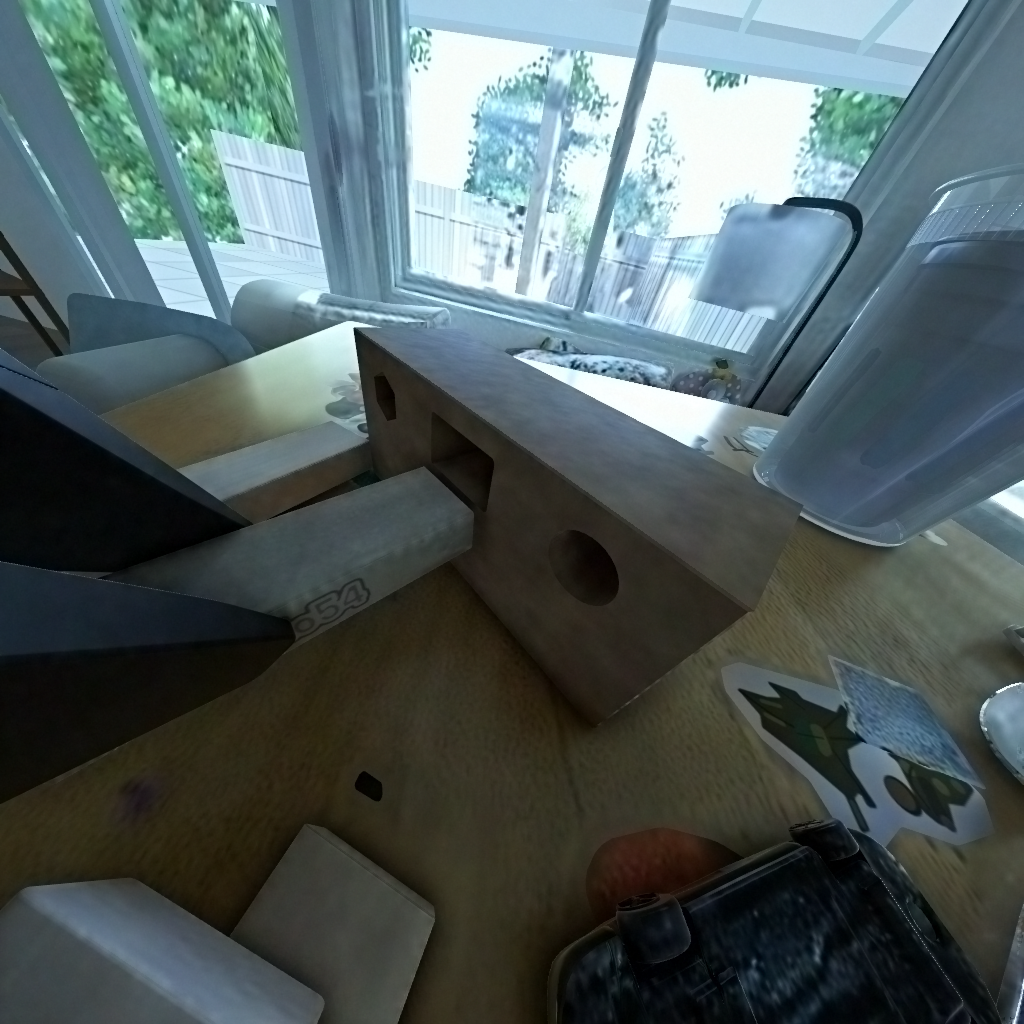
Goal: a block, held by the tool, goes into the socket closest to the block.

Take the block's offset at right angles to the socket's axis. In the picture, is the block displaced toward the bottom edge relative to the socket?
Yes
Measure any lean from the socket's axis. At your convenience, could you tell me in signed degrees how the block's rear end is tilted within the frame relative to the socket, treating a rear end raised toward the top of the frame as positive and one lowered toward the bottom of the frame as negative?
-3°
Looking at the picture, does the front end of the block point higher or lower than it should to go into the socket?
higher
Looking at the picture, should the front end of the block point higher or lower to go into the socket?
lower
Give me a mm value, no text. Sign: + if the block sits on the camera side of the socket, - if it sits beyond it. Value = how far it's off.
-9
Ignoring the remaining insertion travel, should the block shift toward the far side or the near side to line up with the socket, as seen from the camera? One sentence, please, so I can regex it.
It should shift toward the near side.
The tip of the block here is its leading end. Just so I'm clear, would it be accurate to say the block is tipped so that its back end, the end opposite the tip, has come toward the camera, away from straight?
No
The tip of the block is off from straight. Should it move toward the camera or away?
away
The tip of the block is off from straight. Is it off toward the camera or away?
toward
